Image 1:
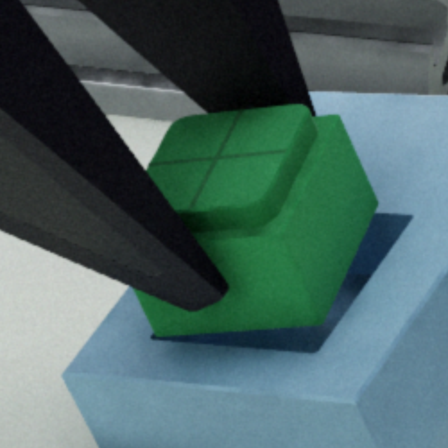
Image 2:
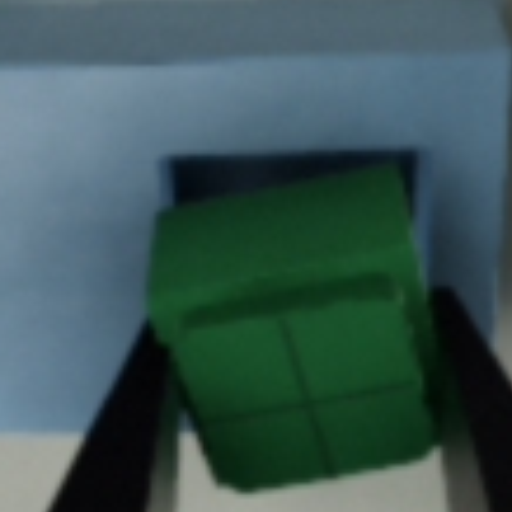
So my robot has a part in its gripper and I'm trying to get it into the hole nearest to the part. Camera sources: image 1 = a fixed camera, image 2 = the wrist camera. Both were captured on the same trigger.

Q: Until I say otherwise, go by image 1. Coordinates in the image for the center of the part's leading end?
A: (267, 269)

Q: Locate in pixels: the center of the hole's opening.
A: (281, 277)

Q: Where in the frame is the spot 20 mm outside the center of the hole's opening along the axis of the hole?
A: (238, 185)

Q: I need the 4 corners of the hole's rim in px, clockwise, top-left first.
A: (249, 205), (415, 214), (316, 353), (148, 339)

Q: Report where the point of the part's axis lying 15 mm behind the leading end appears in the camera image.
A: (235, 200)

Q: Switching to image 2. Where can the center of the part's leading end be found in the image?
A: (302, 285)

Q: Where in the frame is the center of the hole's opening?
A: (298, 266)

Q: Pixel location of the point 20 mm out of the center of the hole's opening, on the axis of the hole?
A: (303, 361)

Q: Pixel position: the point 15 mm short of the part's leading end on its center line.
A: (306, 356)

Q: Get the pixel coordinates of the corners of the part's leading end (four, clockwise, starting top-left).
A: (153, 210), (397, 159), (439, 350), (219, 393)

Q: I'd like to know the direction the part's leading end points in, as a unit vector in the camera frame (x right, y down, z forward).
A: [-0.10, -0.39, 0.92]

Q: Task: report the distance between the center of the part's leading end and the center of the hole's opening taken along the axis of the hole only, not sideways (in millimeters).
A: 2.0

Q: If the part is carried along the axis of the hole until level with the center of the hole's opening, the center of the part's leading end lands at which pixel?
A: (301, 276)

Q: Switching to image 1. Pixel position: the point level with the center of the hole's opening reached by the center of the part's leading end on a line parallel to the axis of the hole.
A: (272, 278)

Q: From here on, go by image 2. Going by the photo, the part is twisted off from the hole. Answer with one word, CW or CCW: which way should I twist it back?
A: CW

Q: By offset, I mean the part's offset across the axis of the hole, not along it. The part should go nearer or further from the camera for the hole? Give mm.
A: Nearer, 1.7 mm.

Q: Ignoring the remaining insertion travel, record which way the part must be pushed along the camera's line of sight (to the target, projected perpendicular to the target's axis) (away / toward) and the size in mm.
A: Toward, 1.7 mm

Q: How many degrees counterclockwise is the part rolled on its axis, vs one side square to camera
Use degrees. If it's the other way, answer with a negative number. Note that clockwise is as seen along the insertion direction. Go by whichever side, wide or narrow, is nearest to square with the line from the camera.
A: 11

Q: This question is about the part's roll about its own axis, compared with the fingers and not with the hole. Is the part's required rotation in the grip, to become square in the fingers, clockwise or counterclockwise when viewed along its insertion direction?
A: Clockwise

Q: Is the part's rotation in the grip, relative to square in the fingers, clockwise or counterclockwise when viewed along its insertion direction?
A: Counterclockwise
